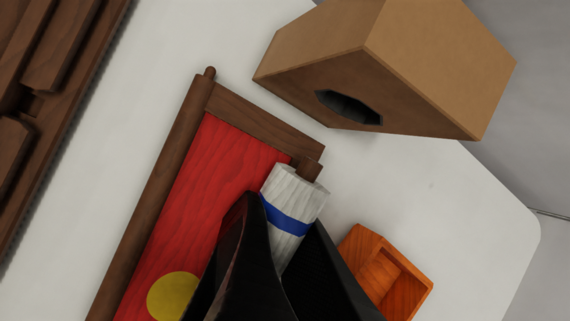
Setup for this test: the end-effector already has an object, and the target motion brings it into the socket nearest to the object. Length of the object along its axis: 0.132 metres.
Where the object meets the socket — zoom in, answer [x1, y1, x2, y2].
[220, 50, 430, 260]
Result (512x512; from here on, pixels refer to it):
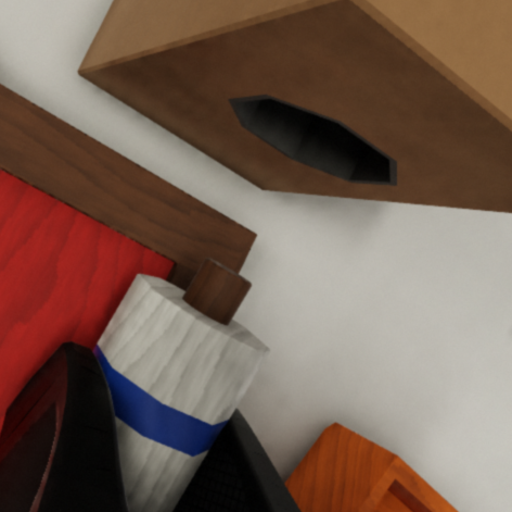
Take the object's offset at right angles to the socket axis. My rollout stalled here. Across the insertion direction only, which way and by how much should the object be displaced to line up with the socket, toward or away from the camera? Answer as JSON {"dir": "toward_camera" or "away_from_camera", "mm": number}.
{"dir": "toward_camera", "mm": 3.5}
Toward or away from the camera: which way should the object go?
Toward the camera
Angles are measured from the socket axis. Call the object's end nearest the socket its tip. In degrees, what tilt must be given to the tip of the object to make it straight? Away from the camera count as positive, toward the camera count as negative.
+9°
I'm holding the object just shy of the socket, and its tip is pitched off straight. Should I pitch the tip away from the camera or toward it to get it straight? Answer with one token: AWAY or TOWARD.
AWAY
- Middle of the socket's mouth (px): (312, 142)
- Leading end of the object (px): (229, 270)
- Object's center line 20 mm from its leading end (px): (169, 371)
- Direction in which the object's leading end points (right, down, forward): [0.50, -0.86, -0.11]
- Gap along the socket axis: 24.5 mm
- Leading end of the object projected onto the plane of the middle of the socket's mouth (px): (293, 140)
